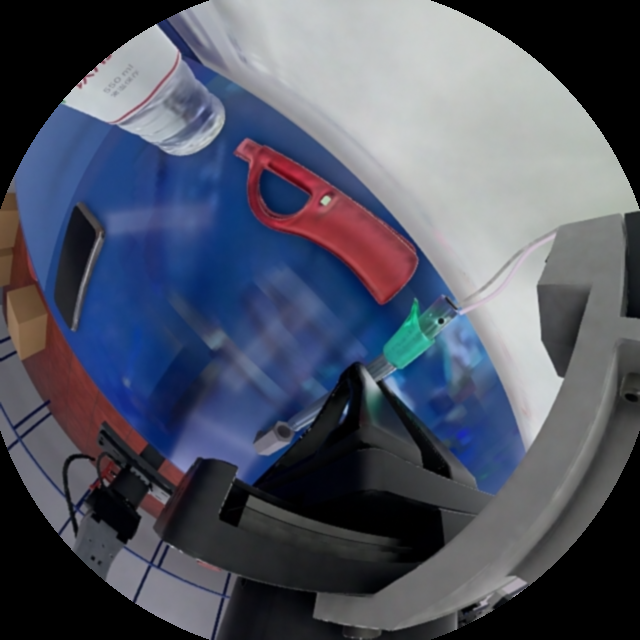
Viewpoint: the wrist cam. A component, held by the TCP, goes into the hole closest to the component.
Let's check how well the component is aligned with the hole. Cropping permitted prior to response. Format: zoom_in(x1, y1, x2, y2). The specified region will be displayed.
zoom_in(230, 370, 330, 470)
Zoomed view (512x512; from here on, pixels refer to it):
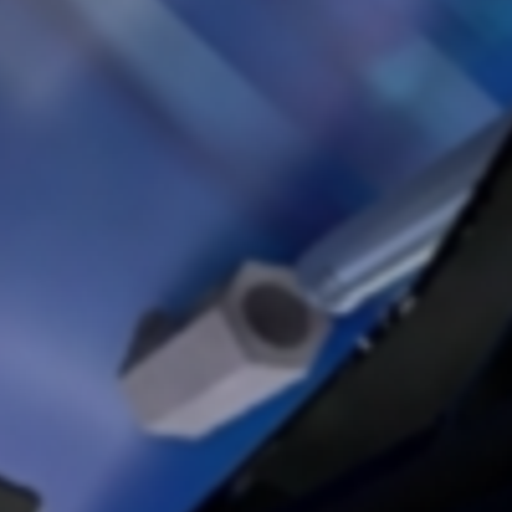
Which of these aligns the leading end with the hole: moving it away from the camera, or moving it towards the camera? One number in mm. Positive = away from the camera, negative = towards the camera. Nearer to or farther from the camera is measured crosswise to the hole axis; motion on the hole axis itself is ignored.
+4.6
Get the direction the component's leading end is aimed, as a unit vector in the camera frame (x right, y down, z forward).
[-0.55, 0.63, 0.55]
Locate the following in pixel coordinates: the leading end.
(322, 284)
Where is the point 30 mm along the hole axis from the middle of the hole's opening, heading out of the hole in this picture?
(372, 247)
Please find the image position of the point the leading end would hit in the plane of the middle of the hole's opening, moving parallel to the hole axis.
(257, 330)
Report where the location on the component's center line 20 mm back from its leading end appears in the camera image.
(395, 237)
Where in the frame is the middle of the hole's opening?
(276, 316)
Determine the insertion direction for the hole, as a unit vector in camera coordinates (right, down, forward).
[-0.55, 0.66, 0.51]
